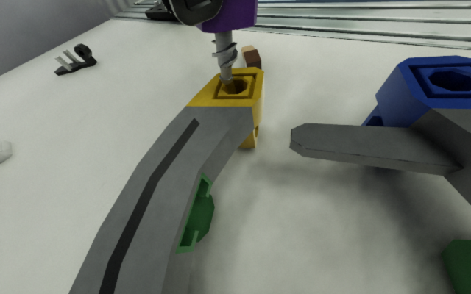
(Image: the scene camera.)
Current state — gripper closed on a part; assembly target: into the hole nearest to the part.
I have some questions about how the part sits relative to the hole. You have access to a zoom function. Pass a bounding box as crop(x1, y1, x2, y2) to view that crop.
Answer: crop(150, 10, 270, 130)
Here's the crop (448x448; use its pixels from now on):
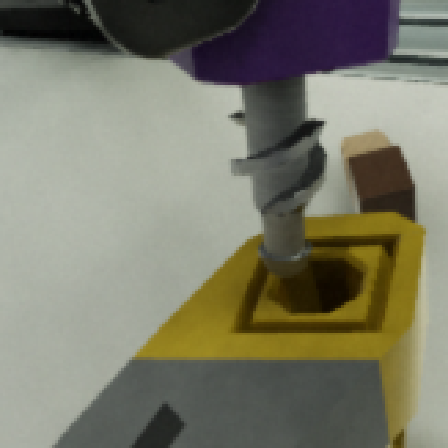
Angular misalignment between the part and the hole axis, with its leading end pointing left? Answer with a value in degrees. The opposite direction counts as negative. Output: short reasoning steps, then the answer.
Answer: Leading end at [286, 268]
20 mm back along its center line: [273, 88]
If it were straight, that would be at [243, 99]
The difference has a component of 32.4 px right
At about 9.43 px/mm, that's 32.4 / 9.43 = 3.4 mm
Its rear end leans asin(3.4 / 20) = 10° that way, so its leading end points left
So: 10
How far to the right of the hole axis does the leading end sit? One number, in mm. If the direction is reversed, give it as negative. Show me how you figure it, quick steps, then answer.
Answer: Leading end at [286, 268], hole at [318, 281]
Gap along the axis ≈ 2.3 mm
Pushed straight in, it lands at [290, 283]
Its miss has a component of 27.4 px left
Scale that way ≈ 7.27 px/mm
Offset = 27.4 / 7.27 = 3.8 mm
So: -3.8
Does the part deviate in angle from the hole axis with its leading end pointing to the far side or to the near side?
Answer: Near side
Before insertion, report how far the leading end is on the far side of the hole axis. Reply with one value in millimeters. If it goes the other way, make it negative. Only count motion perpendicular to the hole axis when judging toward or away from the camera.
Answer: 1.2
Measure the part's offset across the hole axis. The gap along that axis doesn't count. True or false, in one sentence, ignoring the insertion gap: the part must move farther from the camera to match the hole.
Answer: False, it must not move farther from the camera.
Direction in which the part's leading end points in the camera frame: [0.02, 0.63, 0.78]
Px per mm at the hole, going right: 7.3
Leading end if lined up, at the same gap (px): [314, 266]
